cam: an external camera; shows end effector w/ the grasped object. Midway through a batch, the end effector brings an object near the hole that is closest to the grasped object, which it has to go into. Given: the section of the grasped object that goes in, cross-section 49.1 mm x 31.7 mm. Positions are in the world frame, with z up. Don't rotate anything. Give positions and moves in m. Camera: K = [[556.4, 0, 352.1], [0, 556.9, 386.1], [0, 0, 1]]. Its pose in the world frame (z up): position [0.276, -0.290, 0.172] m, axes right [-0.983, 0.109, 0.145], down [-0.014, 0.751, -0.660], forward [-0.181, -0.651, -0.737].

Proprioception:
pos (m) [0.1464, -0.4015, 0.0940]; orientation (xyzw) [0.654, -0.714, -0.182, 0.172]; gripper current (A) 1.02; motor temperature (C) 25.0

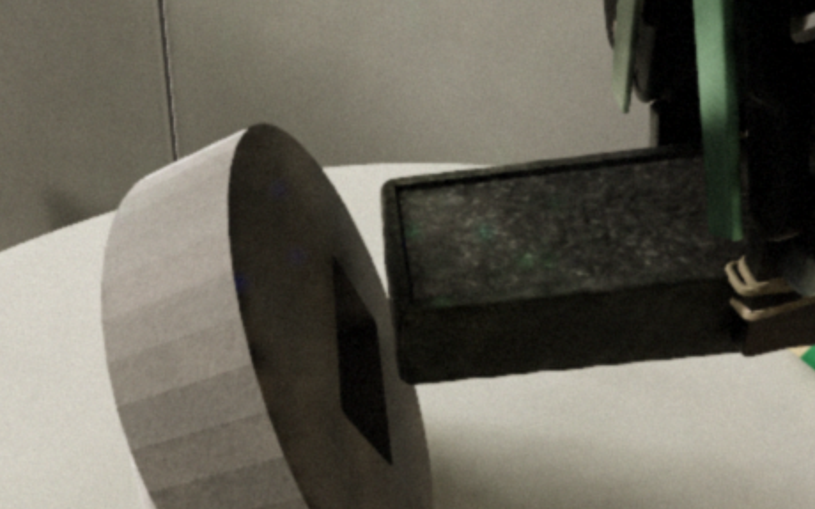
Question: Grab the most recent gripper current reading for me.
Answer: 1.02 A
